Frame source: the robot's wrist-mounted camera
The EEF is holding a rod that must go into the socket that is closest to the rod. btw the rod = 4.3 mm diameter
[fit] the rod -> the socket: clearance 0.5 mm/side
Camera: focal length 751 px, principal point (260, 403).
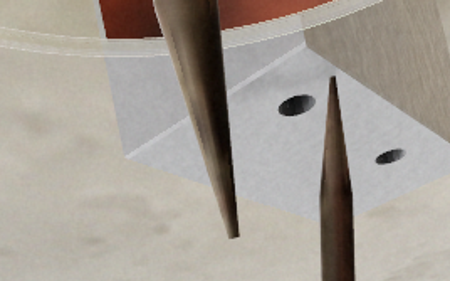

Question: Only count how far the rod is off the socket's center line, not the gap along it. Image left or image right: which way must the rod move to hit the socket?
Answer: Image left

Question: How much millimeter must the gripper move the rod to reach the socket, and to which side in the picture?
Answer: 5.5 mm to the left

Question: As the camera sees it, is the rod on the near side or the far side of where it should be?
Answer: the near side

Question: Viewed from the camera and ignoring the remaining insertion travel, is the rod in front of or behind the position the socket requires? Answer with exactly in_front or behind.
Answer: in_front

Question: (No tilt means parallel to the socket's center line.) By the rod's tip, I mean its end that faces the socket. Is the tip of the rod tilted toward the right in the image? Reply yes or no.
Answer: yes

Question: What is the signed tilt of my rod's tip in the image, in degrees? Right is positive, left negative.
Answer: 11°

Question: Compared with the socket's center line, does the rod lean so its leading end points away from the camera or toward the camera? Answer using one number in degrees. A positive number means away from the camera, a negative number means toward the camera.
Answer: -1

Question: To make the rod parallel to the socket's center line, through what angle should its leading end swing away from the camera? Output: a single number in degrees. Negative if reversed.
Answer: 1
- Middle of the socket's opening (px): (296, 105)
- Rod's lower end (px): (332, 77)
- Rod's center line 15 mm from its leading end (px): (335, 189)
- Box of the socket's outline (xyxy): [278, 94, 315, 116]
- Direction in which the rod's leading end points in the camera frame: [-0.02, -1.00, 0.08]

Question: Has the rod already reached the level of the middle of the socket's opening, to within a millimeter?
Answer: Yes
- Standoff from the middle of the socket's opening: 0.4 mm
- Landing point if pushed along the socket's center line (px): (332, 74)
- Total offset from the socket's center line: 7.6 mm
